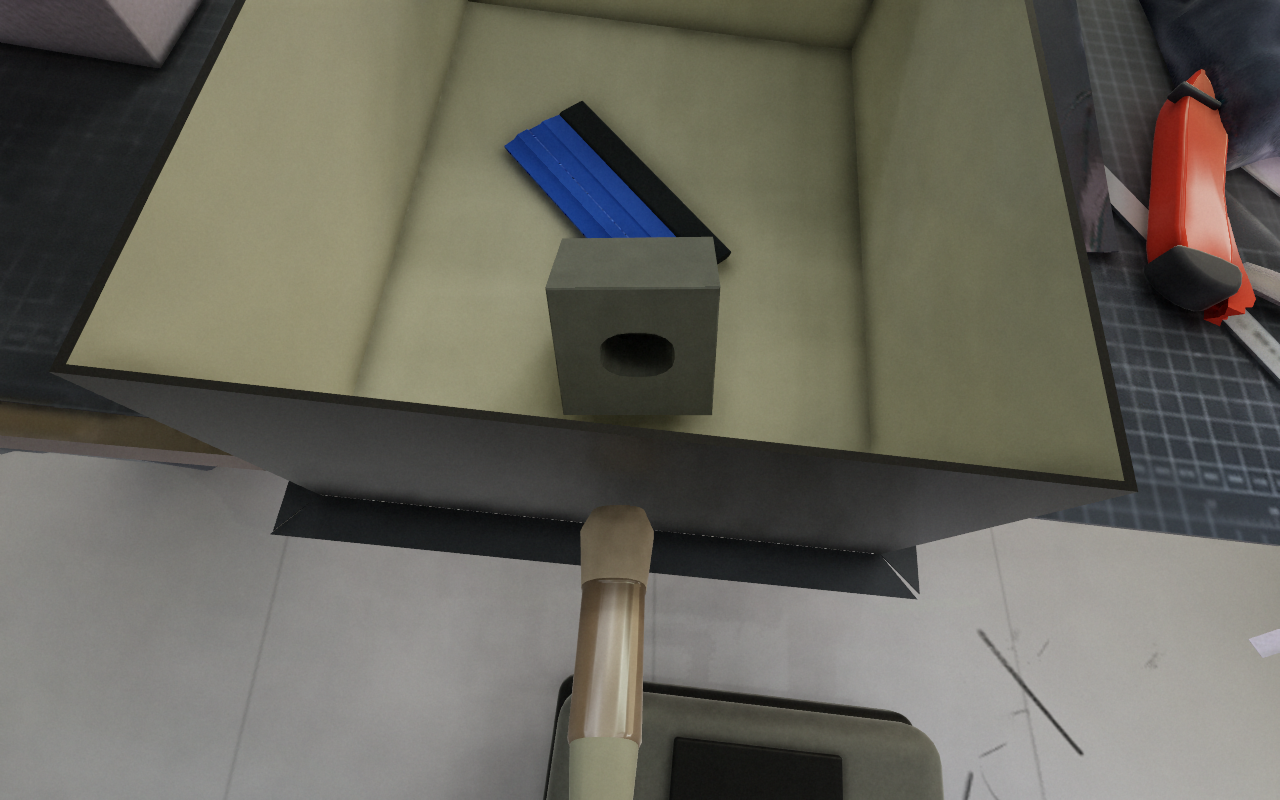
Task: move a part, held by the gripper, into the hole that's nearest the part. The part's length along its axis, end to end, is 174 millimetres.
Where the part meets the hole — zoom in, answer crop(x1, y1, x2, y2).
crop(300, 130, 970, 800)
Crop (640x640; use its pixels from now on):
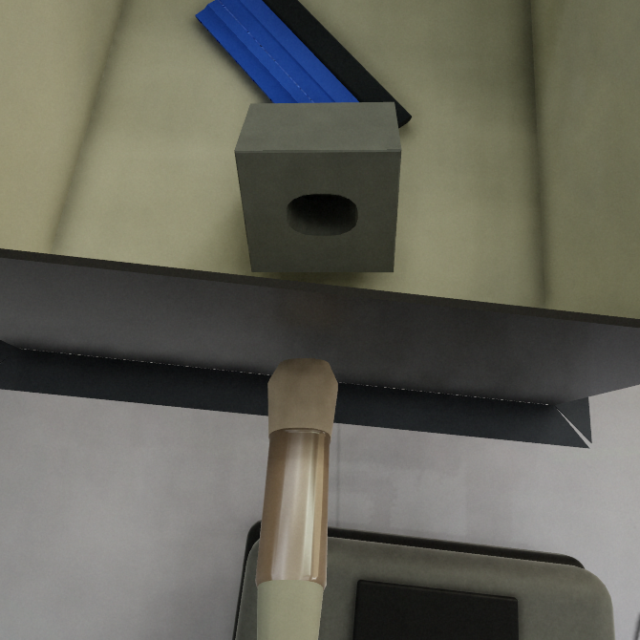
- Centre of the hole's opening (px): (321, 215)
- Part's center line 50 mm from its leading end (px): (290, 596)
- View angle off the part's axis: 49.0°
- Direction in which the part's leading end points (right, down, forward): [0.02, -0.62, 0.79]
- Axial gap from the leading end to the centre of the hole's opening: 54.0 mm
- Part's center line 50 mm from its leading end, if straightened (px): (285, 597)
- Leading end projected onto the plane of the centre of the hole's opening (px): (315, 232)
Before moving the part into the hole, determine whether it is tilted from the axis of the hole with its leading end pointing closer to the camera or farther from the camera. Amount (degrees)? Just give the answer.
Farther, 0.9°
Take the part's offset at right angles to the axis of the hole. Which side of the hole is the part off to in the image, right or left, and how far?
Left, 1.6 mm
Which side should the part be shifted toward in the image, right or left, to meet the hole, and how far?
Right, 1.6 mm
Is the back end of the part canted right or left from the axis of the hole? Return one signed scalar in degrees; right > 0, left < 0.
1.0
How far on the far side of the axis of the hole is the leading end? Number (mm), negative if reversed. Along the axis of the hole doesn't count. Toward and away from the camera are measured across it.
6.4
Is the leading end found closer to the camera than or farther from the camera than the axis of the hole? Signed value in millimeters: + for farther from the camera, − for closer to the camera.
6.4
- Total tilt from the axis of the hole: 1.3°
